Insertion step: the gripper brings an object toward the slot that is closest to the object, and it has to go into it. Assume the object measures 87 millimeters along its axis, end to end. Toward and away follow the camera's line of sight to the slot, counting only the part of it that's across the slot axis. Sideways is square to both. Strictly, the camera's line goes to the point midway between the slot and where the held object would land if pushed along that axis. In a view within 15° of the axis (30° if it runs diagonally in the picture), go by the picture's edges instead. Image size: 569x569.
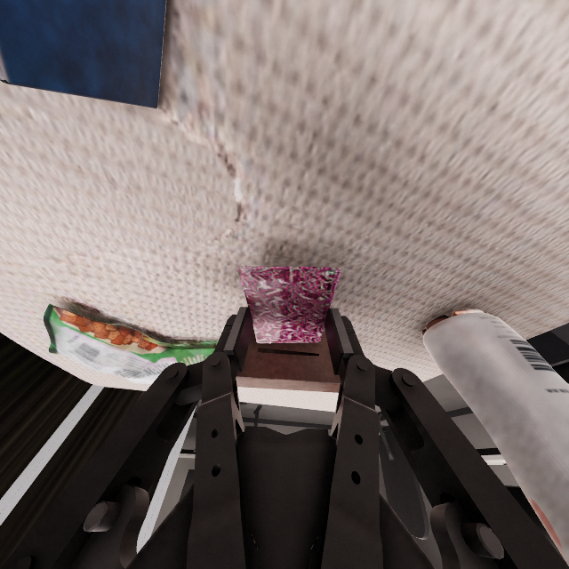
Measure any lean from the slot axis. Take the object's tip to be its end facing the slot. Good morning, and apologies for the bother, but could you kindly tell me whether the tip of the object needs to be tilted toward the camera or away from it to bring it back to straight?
Toward

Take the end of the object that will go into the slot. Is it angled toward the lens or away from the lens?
Away from the lens

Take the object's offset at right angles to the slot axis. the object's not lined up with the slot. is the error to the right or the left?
to the left

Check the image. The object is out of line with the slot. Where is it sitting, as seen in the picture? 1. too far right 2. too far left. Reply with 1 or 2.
2

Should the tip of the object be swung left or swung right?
It should be swung left.

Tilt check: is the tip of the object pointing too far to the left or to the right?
right
